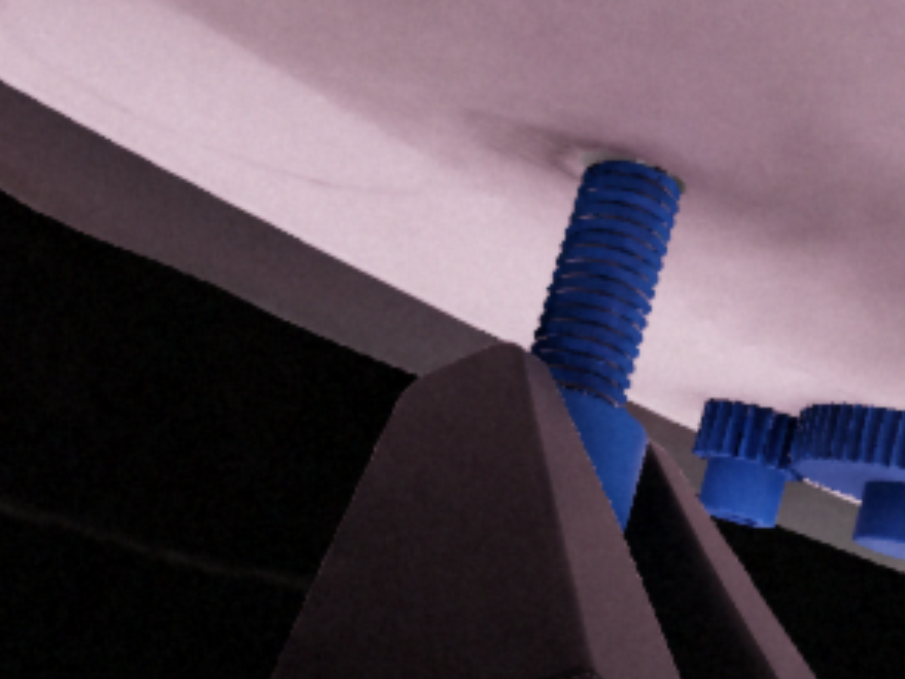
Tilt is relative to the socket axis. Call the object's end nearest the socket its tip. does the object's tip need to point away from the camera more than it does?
no

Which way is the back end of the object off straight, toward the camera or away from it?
Toward the camera, by 11°.

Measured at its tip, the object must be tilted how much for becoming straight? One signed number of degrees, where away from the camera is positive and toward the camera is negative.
-11°

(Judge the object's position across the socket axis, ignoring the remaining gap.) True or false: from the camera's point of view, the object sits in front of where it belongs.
True
